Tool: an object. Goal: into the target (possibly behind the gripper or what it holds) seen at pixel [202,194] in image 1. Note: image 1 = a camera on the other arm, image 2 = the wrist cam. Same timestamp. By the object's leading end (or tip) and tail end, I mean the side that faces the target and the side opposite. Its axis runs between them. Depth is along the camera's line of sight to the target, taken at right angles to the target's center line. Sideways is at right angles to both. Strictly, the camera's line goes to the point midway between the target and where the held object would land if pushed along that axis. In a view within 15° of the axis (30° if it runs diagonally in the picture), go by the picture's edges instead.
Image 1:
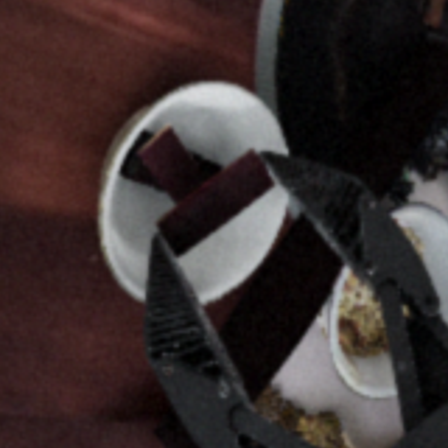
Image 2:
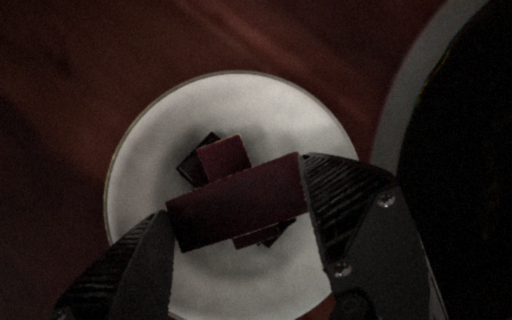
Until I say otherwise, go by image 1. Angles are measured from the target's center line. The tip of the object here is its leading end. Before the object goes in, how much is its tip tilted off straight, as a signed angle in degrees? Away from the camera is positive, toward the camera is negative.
+6°

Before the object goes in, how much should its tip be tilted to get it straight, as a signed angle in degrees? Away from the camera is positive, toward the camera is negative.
-6°

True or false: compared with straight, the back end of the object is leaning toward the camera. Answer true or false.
true

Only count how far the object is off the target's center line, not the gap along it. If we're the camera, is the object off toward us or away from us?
away from us

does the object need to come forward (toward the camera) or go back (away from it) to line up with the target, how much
forward, 1 mm

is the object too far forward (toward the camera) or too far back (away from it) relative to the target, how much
too far back, 1 mm

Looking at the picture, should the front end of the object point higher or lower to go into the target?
lower
